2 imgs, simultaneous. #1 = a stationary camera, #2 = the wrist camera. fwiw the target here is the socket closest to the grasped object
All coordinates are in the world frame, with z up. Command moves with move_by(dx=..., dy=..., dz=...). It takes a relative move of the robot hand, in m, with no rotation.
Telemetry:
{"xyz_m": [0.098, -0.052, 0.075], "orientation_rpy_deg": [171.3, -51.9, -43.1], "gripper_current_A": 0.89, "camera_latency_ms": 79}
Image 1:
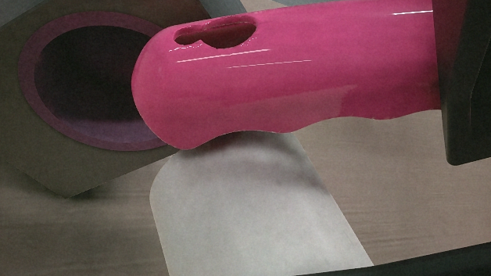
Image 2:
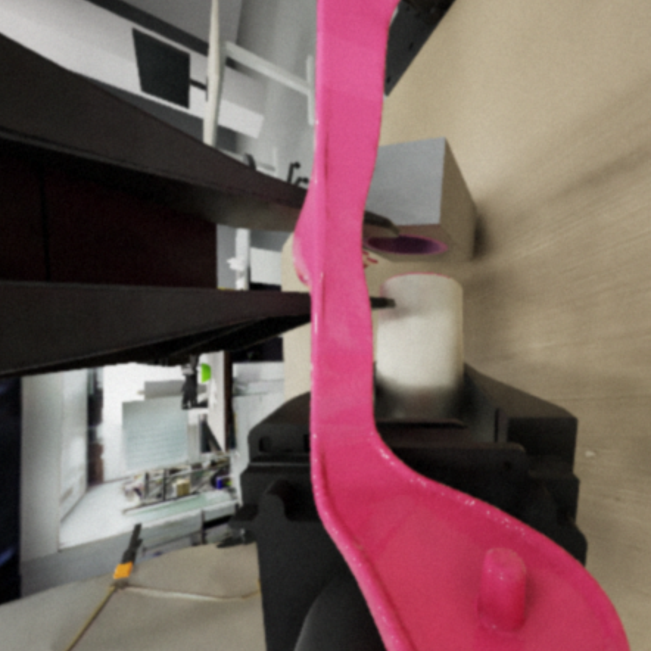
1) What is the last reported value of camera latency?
79 ms
